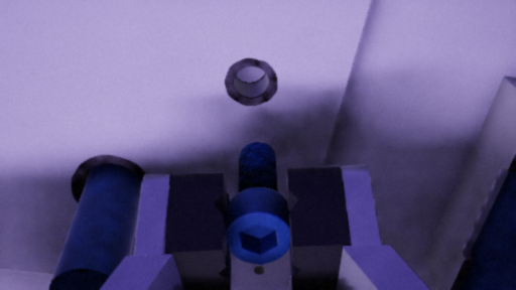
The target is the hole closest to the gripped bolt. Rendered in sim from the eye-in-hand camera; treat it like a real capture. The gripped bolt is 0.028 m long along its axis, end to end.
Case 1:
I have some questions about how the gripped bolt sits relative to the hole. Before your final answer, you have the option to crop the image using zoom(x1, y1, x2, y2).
zoom(80, 20, 350, 290)
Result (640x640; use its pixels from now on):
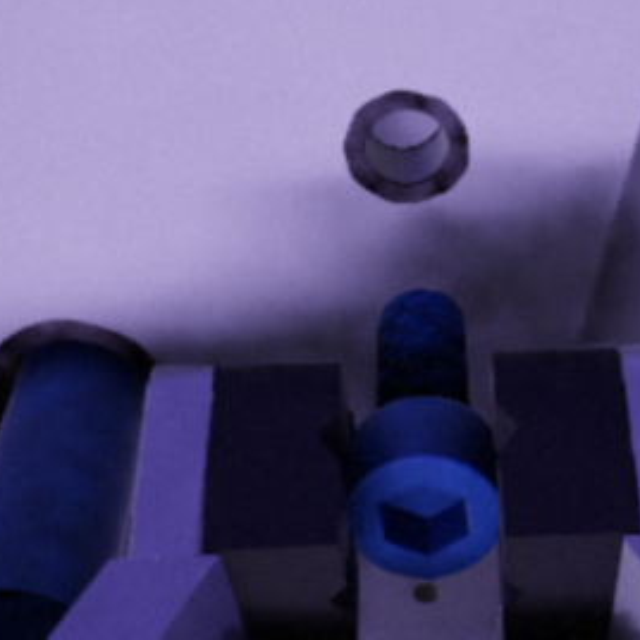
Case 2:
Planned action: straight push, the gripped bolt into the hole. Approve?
Not yet. Swing the gripped bolt's back end 2° to the right, pivoting on its leading end. Shift the gripped bolt 6.7 mm toward the viewer. Then push it straight in.
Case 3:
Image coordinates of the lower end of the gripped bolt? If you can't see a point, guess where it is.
(421,322)
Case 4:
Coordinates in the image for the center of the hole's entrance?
(406,148)
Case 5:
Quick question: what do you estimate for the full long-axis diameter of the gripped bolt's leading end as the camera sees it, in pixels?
85
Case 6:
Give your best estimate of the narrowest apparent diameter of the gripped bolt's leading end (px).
71
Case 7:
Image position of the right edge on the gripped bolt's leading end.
(464,319)
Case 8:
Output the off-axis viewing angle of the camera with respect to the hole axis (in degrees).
25
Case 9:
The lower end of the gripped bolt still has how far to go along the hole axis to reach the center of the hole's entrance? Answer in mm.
23.7 mm
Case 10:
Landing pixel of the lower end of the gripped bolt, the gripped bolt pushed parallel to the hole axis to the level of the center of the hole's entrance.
(411,205)
